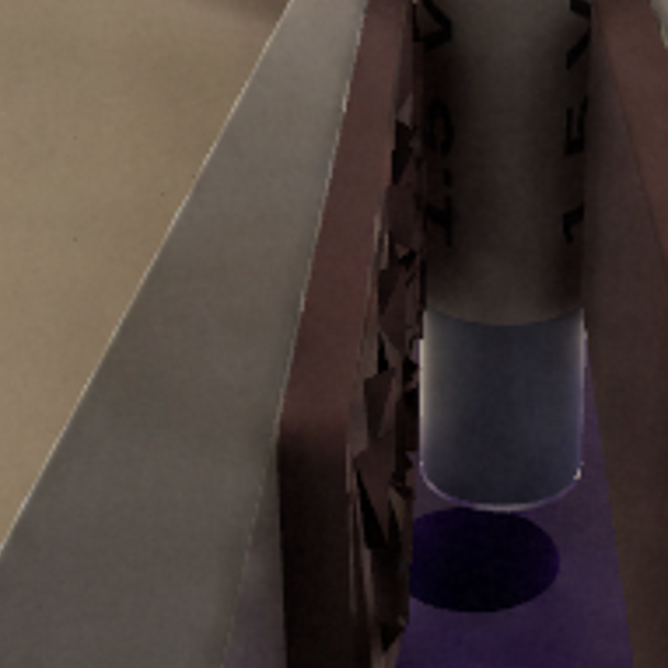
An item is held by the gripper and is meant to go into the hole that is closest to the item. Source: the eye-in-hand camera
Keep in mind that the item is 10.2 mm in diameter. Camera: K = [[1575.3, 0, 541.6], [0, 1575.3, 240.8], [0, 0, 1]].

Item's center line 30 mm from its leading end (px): (507, 36)
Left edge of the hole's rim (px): (385, 553)

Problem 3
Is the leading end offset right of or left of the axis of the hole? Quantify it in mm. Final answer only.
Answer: Right, 1.6 mm

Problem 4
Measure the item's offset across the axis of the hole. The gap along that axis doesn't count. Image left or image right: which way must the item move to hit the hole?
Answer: Image left
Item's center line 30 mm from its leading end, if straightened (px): (522, 41)

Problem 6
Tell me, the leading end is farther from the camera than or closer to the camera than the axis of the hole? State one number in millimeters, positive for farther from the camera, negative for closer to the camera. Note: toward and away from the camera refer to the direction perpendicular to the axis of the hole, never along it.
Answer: 4.3

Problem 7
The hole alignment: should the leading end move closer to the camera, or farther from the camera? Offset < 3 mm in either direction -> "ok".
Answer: Closer

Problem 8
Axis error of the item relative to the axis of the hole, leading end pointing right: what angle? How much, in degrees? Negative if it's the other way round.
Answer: 2

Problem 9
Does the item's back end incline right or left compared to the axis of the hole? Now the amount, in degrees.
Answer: Left, 2°
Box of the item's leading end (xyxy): [421, 446, 580, 532]
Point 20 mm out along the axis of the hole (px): (484, 270)
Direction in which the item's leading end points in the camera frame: [-0.02, 0.92, 0.40]
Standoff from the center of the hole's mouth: 2.4 mm
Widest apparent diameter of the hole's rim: 174 px
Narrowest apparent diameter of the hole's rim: 105 px
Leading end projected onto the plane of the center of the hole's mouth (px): (499, 517)
